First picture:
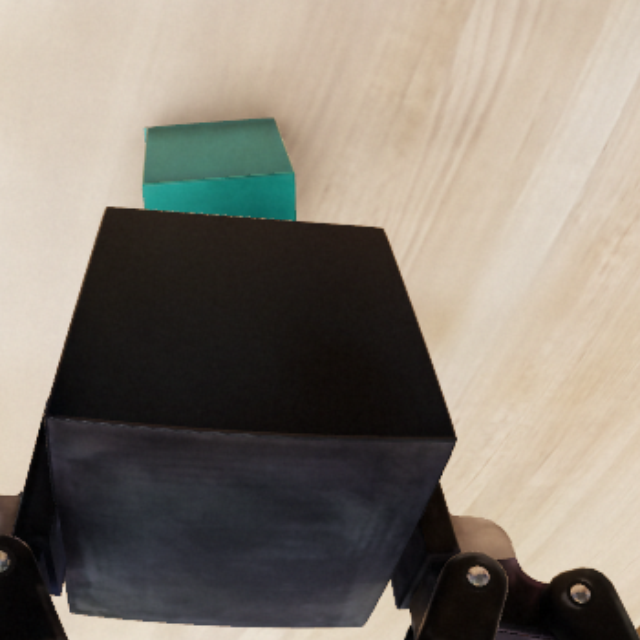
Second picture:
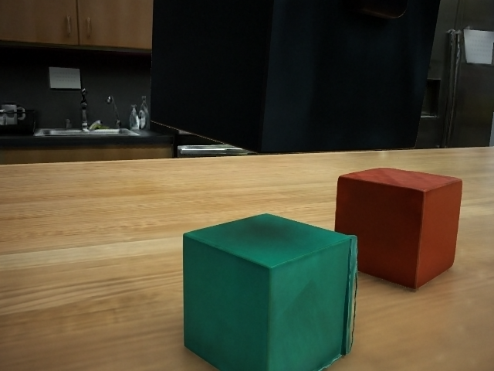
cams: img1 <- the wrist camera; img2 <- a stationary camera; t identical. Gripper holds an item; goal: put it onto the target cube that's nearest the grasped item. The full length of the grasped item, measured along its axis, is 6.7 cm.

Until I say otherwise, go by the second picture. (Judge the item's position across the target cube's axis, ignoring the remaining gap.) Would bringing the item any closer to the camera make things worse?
No
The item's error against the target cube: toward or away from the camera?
Away
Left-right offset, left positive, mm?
-2 mm
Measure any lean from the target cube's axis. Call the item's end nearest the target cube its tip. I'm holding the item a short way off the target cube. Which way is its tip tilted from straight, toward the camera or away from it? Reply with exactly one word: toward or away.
away
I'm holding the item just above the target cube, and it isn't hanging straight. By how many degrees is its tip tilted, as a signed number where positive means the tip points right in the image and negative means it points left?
-4°
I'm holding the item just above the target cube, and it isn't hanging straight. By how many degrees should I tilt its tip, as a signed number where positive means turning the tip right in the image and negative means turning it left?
4°
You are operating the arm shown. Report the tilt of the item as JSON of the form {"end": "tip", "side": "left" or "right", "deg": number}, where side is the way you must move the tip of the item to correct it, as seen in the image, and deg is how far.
{"end": "tip", "side": "right", "deg": 4}
